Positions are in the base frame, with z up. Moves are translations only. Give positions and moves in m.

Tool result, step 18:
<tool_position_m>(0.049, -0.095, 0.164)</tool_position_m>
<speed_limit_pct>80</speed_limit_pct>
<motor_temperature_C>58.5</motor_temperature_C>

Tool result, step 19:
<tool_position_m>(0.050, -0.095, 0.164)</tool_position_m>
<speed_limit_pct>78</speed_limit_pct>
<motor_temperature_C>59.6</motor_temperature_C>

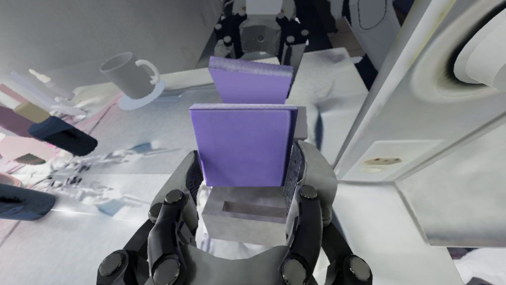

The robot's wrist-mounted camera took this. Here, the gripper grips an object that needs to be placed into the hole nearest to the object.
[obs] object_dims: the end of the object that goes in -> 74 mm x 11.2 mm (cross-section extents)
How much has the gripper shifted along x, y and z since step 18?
(0.001, 0.000, 0.000)
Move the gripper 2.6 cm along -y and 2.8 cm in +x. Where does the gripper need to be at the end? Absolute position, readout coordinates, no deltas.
(0.078, -0.121, 0.164)
